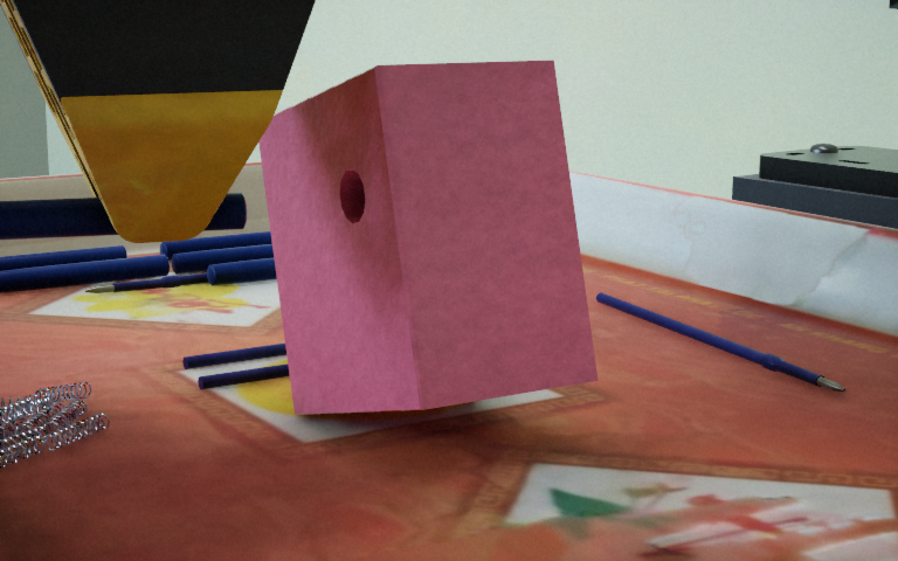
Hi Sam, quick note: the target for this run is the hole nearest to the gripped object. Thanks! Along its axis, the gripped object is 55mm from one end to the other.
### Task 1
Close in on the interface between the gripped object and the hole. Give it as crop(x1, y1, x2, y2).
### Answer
crop(140, 100, 380, 340)
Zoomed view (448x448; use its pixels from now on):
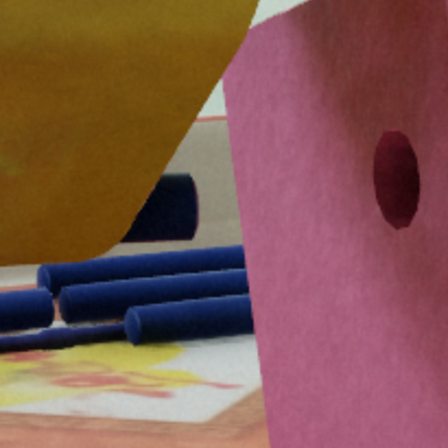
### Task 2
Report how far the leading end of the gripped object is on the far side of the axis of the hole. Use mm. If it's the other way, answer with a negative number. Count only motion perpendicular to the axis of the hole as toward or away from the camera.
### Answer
2.8
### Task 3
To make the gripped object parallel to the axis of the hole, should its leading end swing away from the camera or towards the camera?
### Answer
Away
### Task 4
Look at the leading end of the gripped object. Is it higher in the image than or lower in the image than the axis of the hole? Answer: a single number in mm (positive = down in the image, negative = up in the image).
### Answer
1.1
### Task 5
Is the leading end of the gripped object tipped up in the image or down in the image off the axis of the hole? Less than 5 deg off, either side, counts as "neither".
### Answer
neither
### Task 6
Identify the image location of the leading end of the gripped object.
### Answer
(194, 206)
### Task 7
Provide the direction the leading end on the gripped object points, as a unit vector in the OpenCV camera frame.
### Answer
[0.94, -0.06, 0.33]
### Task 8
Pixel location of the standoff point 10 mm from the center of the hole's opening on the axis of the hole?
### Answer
(308, 186)
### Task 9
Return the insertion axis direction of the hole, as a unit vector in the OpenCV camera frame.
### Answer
[0.85, -0.10, 0.51]
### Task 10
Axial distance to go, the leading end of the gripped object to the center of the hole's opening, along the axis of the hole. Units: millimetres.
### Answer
21.5 mm
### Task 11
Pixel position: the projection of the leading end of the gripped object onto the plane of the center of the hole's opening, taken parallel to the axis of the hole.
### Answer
(384, 190)
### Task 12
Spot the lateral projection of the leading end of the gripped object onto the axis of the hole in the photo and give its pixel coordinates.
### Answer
(204, 194)
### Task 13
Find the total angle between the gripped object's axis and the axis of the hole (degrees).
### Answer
12 deg
